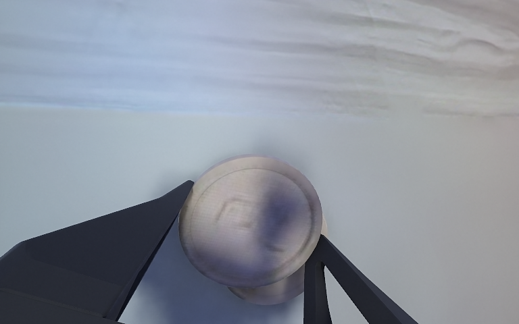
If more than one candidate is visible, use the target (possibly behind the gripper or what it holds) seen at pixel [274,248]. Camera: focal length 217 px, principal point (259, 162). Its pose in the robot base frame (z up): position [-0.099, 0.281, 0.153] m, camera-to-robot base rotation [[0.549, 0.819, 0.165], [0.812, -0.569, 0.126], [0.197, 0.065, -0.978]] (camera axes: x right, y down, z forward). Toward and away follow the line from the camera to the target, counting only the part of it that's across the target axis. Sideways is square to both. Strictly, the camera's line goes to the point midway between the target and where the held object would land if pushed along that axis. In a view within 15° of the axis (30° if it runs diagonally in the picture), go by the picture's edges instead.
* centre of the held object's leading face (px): (252, 220)
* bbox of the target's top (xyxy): [214, 190, 328, 305]
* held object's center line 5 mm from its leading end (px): (252, 224)
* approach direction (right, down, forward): [-0.20, -0.07, 0.98]
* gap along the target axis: 13.8 mm
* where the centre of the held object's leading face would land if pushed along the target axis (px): (248, 213)

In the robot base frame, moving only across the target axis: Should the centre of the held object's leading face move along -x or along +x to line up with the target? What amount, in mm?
+x, 31.0 mm

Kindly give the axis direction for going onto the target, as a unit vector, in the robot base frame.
[0.00, 0.00, -1.00]

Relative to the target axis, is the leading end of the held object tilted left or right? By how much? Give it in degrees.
right, 8°

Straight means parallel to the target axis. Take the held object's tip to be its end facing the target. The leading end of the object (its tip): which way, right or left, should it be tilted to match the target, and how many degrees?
Left, 8°

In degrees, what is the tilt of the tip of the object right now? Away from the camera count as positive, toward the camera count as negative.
-6°

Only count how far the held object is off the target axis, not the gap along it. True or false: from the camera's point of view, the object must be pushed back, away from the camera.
True

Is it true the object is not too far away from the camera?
Yes

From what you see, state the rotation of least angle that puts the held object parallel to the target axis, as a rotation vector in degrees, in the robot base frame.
[-8, -6, 0]
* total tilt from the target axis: 10°
